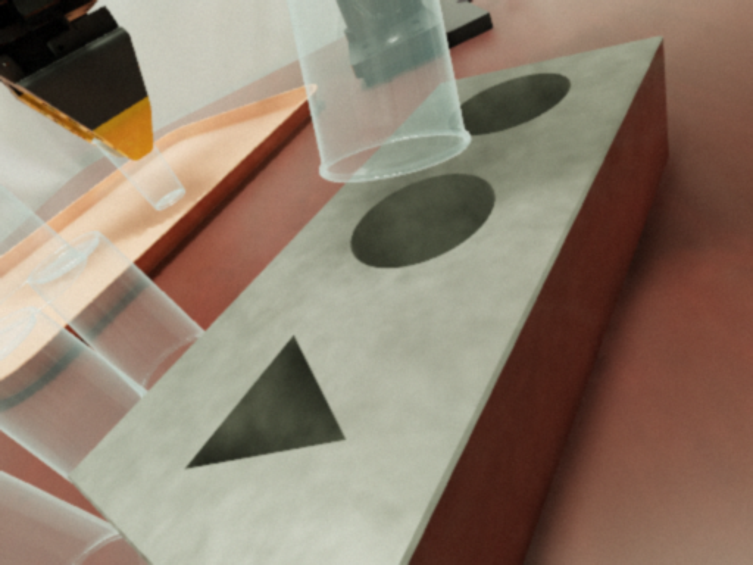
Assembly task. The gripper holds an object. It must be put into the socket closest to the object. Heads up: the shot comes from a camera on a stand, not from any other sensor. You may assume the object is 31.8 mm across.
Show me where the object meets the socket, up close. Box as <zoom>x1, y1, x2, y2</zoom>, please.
<zoom>240, 0, 620, 380</zoom>
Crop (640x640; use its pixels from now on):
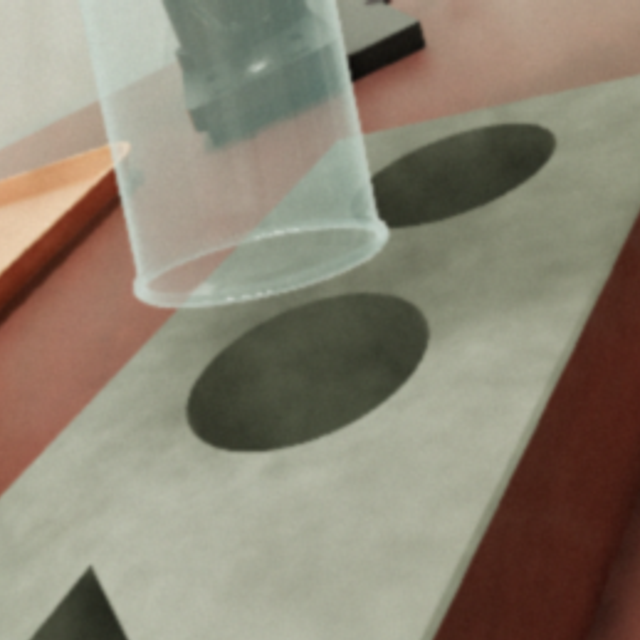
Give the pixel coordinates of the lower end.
(259,264)
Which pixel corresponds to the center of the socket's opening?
(301,366)
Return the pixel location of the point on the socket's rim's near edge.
(330,433)
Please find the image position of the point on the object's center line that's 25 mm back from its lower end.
(213,38)
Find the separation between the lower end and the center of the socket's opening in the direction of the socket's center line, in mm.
16 mm
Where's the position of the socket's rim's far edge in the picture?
(279,314)
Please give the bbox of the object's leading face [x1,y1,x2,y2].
[135, 226, 390, 309]
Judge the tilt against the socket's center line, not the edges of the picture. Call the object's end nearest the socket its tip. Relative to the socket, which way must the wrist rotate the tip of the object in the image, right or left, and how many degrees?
Right, 11 degrees
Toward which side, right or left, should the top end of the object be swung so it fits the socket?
left
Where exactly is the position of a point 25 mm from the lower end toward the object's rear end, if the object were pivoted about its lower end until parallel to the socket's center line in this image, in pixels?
(171,57)
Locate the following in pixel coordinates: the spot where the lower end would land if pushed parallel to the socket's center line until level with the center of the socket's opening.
(302,365)
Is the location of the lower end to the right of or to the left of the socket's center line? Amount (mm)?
0 mm
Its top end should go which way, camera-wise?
Toward the camera.
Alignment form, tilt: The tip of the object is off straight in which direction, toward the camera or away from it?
The tip is off straight by 9° toward the camera.
